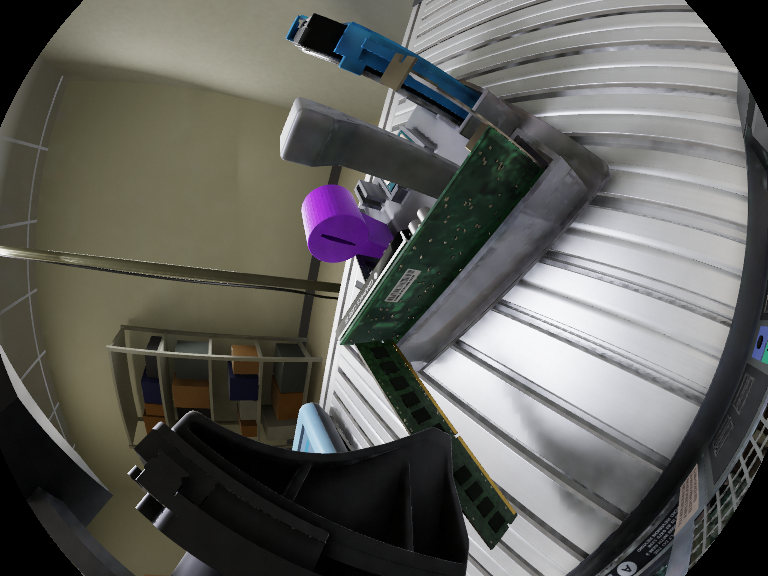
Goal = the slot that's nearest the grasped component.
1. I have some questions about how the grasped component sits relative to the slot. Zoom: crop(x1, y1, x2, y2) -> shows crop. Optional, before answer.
crop(180, 196, 560, 576)
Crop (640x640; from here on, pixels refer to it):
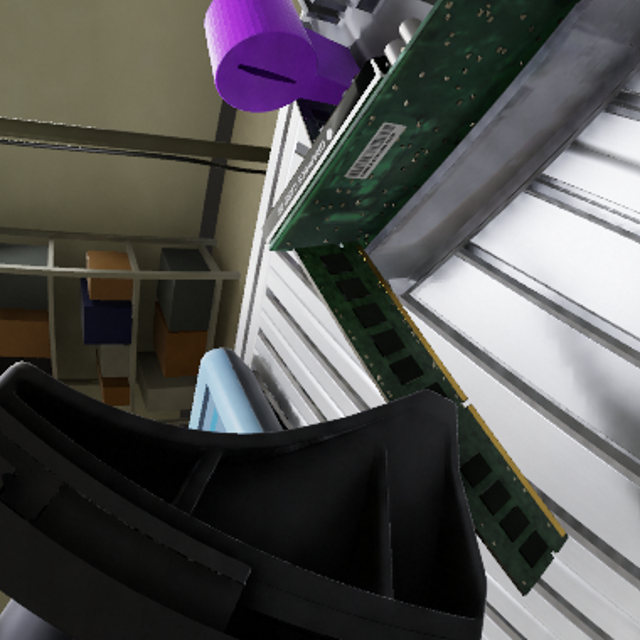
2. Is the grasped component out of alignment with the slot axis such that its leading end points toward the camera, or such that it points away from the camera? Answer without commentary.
Toward
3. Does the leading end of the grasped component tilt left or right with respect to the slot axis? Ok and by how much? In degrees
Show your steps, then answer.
Leading end at (327, 245)
50 mm back along its center line: (404, 363)
If it were straight, that would be at (374, 376)
The difference has a component of 32.8 px right
At about 3.17 px/mm, that's 32.8 / 3.17 = 10.3 mm
Its back end leans asin(10.3 / 50) = 12° that way, so its leading end points left
So: Left, 12 degrees
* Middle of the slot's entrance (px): (267, 74)
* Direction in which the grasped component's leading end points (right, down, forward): [-0.50, -0.68, 0.54]
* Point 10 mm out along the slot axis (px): (271, 88)
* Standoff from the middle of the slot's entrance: 95.5 mm
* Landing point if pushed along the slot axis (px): (269, 74)
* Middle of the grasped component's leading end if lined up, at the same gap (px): (324, 246)
